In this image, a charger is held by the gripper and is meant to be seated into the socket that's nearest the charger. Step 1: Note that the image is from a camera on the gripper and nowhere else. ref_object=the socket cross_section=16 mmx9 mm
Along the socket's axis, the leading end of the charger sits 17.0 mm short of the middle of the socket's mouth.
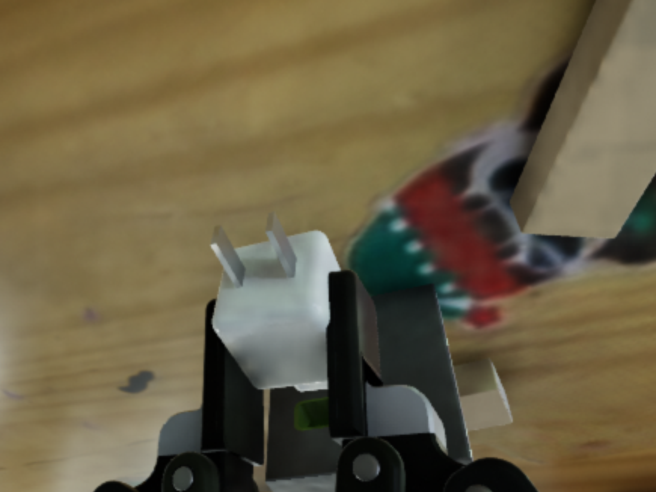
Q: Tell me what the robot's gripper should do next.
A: Turn the charger 4 degrees counterclockwise, as seen from its back end. Shift the charger 4.3 mm left and 2.8 mm away from the camera. Then guide it straight in.
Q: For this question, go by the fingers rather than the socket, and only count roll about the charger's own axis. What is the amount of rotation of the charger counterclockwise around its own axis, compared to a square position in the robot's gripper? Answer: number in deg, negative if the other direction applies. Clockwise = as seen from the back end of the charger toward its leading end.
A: 0
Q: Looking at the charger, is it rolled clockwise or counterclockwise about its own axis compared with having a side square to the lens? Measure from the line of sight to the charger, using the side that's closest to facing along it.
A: Clockwise
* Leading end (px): [323, 379]
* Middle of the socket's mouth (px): [323, 412]
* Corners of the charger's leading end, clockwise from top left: [298, 371], [350, 364], [350, 388], [296, 394]
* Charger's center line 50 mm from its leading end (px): [254, 251]
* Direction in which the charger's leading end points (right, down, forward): [0.41, 0.65, 0.64]
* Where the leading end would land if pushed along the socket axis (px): [340, 412]
